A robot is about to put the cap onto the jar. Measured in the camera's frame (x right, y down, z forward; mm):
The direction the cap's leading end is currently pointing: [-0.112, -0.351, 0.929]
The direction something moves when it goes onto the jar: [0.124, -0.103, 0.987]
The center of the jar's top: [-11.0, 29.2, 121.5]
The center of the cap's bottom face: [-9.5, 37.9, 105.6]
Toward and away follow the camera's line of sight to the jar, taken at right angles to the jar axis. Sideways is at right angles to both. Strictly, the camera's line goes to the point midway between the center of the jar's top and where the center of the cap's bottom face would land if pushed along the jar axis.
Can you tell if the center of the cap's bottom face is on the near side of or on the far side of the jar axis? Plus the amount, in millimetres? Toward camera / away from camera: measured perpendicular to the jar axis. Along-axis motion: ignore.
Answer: 5 mm to the far side
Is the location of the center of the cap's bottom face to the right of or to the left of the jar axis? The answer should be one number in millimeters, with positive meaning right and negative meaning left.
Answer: +6
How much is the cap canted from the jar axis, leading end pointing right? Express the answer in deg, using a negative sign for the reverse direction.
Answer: -19
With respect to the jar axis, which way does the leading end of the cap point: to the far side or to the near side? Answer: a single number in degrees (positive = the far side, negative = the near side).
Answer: -7
